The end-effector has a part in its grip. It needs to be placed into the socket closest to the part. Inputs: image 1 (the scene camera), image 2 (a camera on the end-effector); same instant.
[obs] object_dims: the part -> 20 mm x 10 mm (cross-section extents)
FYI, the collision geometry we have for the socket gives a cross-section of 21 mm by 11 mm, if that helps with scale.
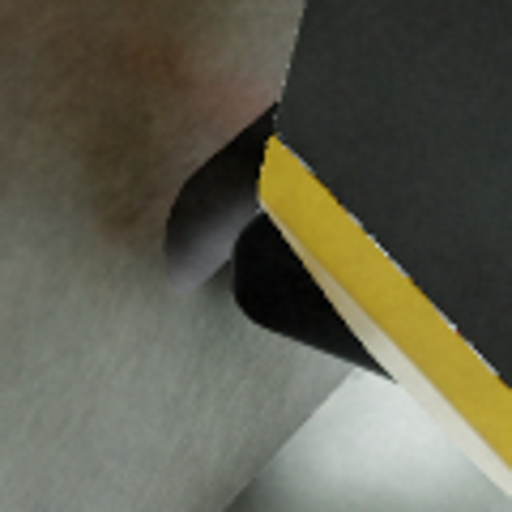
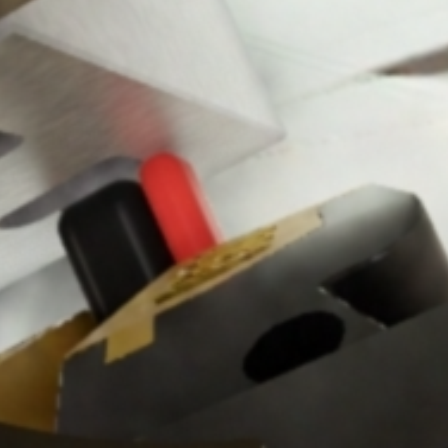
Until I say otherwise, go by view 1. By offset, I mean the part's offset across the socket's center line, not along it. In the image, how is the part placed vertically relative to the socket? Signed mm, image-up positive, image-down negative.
-0.9 mm
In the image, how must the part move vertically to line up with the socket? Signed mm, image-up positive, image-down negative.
+0.9 mm
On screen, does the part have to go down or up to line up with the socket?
Up
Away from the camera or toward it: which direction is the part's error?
Away from the camera.
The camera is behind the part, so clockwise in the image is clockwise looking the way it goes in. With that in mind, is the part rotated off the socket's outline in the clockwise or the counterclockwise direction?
It's rotated off in the clockwise direction.
